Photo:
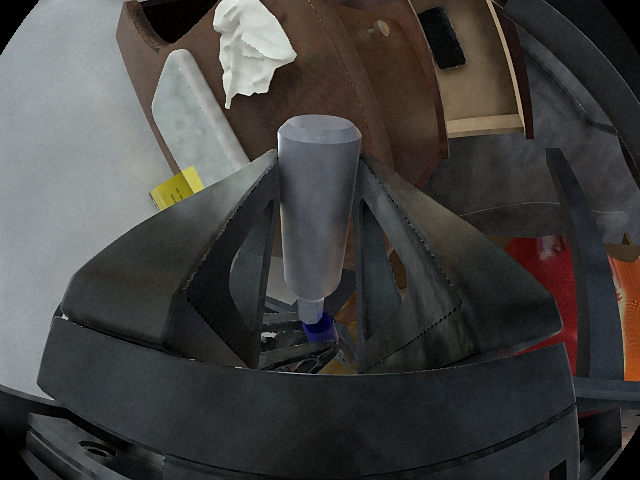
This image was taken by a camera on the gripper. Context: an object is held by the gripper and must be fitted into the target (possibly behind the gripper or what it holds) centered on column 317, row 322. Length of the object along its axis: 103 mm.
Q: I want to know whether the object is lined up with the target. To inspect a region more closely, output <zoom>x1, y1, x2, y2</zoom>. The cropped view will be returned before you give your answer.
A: <zoom>240, 240, 360, 360</zoom>
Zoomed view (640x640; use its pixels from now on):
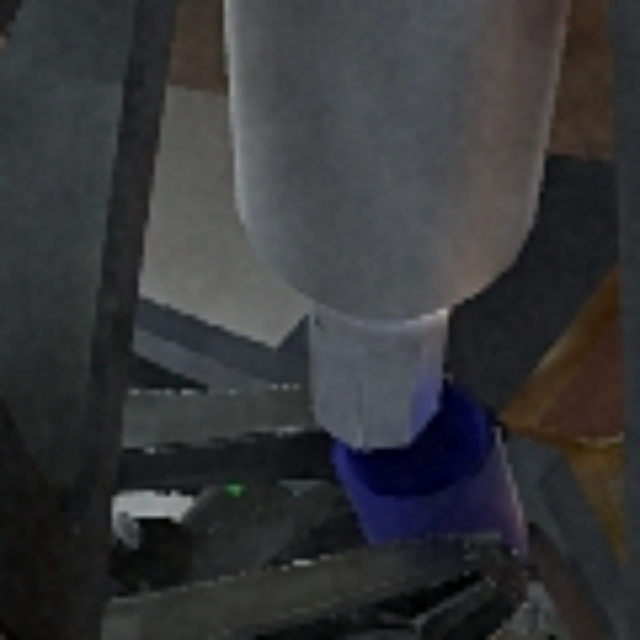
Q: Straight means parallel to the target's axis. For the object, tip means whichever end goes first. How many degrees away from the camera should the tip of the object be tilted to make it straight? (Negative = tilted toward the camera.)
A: -10°
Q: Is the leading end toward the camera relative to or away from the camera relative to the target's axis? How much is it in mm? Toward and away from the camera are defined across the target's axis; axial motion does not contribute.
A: 3.0 mm away
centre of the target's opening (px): [414, 441]
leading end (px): [373, 396]
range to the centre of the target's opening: 14.8 cm
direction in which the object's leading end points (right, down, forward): [-0.05, 0.76, 0.65]
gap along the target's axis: 5.8 mm
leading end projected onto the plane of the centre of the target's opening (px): [385, 428]
